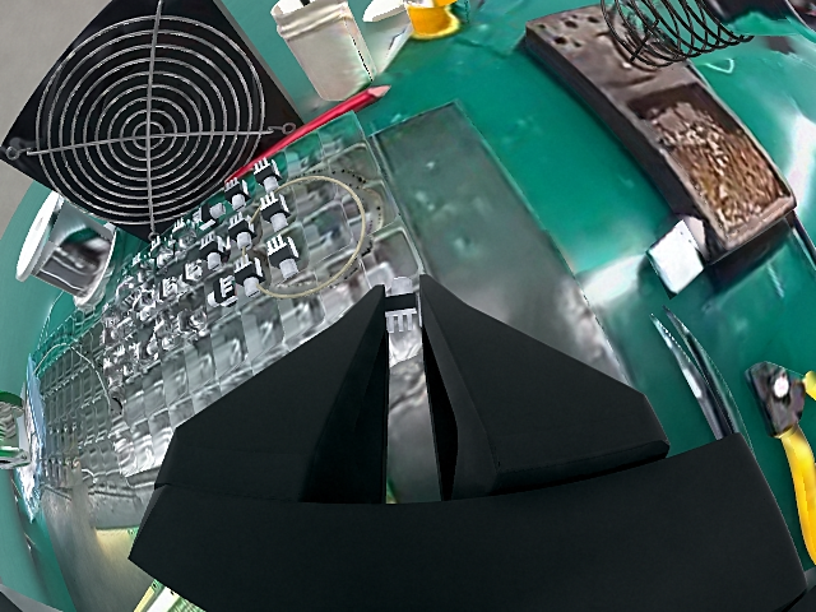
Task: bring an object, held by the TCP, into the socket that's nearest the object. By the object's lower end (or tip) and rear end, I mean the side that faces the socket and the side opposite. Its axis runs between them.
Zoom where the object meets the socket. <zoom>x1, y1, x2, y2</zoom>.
<zoom>330, 240, 480, 390</zoom>
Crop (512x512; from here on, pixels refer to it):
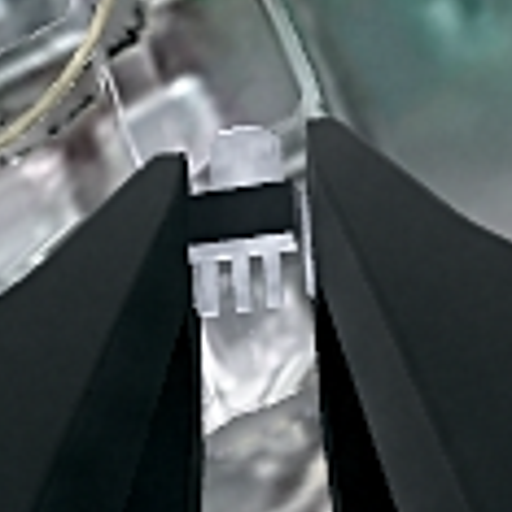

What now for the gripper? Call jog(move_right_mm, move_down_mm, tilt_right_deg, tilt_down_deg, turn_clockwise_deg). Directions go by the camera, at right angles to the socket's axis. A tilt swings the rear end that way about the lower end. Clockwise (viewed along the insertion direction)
jog(-1.0, -1.3, -1, 1, 0)

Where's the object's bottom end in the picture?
(264, 245)

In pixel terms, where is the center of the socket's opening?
(281, 260)

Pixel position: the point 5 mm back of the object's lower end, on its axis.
(250, 229)

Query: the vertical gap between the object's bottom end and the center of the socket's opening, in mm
10.5 mm

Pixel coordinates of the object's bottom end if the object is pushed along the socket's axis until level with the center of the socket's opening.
(291, 272)

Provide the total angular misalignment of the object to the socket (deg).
1 degree
